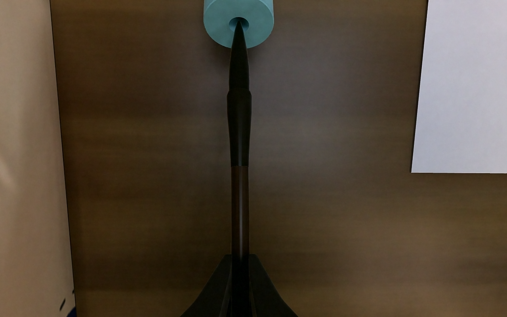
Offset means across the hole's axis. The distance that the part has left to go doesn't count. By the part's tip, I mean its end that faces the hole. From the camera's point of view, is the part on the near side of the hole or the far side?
The near side.

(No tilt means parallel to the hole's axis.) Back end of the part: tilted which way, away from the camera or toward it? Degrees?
Away from the camera, 5°

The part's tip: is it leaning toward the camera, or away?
toward

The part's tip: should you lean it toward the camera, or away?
away
